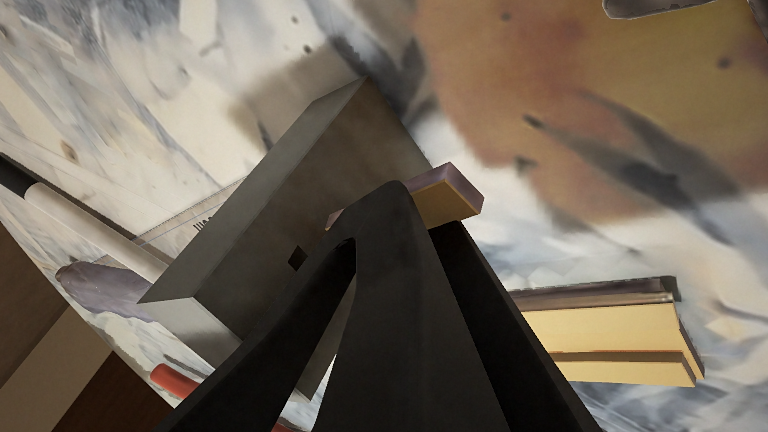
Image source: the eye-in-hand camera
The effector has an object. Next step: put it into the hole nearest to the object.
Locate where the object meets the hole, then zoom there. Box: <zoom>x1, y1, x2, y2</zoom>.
<zoom>250, 130, 510, 390</zoom>
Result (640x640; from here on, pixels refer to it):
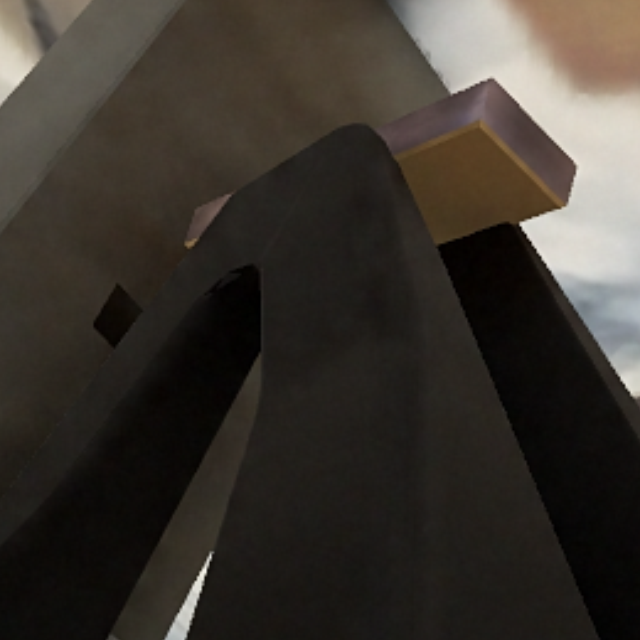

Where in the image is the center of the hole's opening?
(144, 345)

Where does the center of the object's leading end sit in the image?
(221, 262)

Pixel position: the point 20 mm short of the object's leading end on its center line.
(387, 202)

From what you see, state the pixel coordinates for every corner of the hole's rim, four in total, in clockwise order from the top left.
(117, 282), (195, 366), (170, 407), (89, 323)

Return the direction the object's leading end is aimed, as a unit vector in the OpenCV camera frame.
[-0.70, 0.26, 0.66]

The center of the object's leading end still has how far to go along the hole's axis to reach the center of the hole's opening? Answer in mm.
3.9 mm

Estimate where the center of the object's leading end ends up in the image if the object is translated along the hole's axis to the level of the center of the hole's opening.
(192, 268)

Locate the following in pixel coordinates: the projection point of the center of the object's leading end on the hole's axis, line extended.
(173, 341)

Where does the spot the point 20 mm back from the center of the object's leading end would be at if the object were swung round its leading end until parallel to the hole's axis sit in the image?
(393, 228)

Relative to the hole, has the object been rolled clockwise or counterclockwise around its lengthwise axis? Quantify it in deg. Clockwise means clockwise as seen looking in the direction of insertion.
8° counterclockwise

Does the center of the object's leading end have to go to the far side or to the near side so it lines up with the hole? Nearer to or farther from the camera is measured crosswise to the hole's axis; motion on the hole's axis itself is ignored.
Near side

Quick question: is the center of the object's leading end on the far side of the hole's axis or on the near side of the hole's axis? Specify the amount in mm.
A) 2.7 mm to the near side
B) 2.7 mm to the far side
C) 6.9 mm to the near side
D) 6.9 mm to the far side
D

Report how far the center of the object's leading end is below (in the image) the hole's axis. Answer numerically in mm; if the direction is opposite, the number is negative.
-6.0

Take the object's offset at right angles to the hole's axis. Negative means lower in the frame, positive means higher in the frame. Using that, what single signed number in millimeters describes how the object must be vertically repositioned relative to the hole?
-6.0 mm

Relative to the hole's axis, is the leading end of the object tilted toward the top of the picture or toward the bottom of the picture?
Down

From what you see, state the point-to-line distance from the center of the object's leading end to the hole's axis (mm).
9.1
